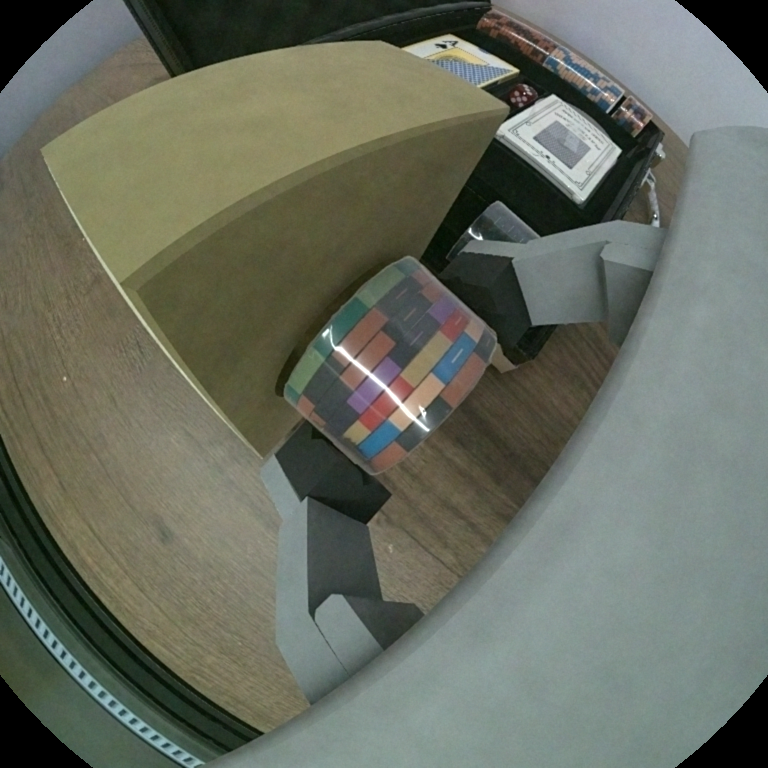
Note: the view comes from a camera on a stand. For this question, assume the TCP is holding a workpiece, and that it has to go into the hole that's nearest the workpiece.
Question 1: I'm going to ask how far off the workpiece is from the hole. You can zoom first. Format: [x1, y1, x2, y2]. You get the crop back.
[160, 170, 500, 510]
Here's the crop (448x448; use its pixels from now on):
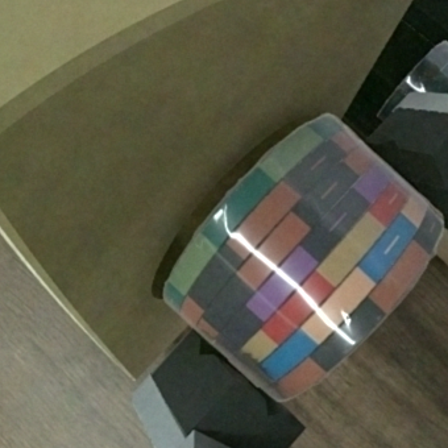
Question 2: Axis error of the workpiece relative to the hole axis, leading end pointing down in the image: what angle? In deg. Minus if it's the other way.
0
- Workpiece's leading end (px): (246, 206)
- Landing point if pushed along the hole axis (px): (239, 200)
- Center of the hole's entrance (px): (239, 210)
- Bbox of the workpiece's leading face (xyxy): [158, 109, 329, 298]
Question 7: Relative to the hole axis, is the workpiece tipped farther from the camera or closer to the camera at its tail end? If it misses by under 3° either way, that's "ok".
ok
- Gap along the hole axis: 2 mm
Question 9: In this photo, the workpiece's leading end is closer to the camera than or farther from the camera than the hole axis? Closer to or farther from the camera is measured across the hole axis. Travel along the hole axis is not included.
Closer
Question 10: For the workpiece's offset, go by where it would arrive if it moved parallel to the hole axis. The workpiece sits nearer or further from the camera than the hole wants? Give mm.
Nearer, 5 mm.
